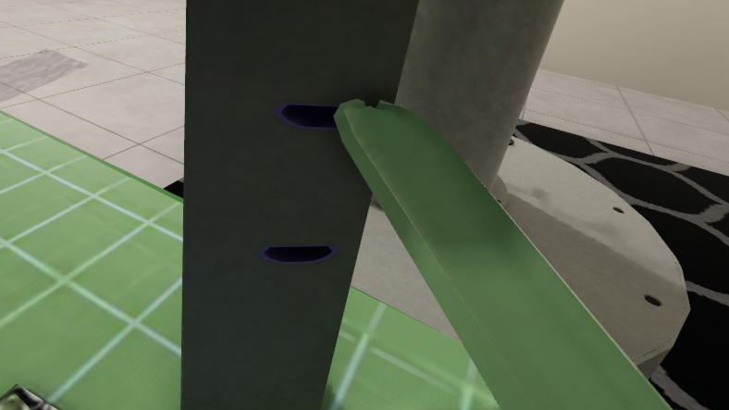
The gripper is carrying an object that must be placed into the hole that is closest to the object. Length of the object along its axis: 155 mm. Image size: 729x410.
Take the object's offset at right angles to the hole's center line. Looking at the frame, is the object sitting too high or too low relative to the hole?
Too high
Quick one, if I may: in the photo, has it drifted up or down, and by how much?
Up, 8.5 mm
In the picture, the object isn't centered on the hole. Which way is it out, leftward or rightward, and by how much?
Rightward, 3.4 mm
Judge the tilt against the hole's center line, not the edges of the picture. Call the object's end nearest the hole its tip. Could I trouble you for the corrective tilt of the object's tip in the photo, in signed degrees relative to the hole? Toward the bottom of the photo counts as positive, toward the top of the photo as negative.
+3°
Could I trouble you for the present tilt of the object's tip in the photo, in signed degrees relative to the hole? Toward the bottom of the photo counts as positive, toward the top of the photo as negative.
-3°
